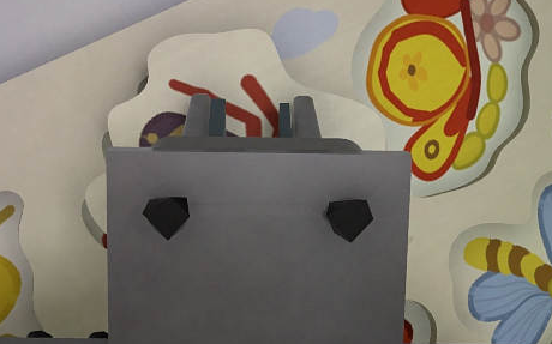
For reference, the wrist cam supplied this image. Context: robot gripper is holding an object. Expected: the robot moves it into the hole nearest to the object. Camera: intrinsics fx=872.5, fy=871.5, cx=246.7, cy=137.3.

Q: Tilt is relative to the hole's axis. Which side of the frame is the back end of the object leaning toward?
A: Left
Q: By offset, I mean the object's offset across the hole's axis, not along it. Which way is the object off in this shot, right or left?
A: It's off to the left.
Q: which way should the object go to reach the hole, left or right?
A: right
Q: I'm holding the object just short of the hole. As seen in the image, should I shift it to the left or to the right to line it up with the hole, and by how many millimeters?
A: To the right, 2.4 mm
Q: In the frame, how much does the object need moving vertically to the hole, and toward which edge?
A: 4.1 mm, toward the bottom edge
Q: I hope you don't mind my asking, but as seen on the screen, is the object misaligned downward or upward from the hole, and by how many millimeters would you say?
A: Upward, 4.1 mm
